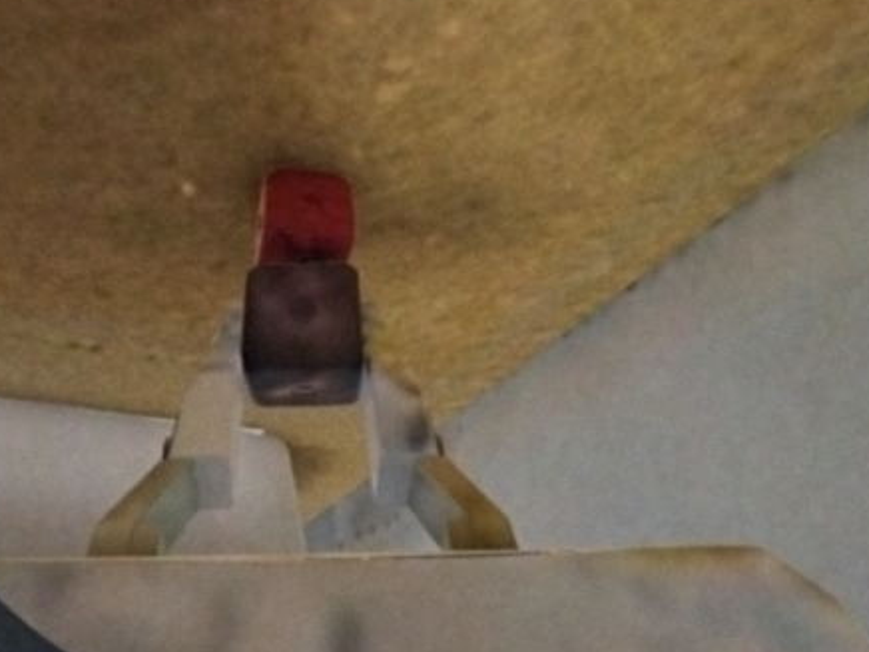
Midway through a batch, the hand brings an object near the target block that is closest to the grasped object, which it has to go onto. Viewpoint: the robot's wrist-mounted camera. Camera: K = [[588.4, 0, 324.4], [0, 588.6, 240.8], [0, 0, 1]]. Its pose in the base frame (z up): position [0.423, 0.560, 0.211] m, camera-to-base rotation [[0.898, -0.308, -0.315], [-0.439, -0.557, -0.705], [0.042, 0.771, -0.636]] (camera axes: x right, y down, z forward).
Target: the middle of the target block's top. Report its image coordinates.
(303, 262)
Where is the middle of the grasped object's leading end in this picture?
(304, 288)
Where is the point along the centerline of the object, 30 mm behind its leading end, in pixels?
(304, 371)
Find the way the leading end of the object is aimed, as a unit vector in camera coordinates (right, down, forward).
[-0.02, -0.81, 0.58]
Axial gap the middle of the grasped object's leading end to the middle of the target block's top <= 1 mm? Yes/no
No
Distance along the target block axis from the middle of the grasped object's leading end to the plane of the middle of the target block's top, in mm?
15.0 mm
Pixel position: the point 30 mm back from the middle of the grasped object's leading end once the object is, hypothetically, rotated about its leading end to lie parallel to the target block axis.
(306, 368)
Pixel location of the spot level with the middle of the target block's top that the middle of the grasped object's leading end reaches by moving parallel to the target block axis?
(303, 253)
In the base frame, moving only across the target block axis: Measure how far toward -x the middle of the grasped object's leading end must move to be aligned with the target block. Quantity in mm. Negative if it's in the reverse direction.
2.3
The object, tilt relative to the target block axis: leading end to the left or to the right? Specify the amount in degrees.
Right, 1 degree
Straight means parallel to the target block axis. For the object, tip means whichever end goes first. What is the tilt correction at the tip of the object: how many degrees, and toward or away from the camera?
4° away from the camera
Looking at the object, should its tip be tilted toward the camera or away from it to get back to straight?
away
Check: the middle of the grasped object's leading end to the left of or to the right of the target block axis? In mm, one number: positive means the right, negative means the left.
-0.1
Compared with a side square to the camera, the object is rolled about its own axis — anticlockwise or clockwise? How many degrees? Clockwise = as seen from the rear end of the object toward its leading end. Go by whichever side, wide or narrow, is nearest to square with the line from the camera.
Anticlockwise, 2 degrees
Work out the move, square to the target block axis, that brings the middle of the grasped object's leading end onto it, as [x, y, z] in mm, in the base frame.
[-2.3, -4.8, 0.0]
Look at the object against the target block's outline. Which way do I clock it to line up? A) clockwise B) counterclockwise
A
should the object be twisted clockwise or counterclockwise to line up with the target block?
clockwise
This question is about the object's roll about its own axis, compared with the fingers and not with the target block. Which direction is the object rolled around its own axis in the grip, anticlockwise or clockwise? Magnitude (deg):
Anticlockwise, 3 degrees
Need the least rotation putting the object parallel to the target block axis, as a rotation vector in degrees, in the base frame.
[-3, 3, 0]
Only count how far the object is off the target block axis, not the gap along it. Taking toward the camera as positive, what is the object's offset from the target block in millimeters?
5.4 mm
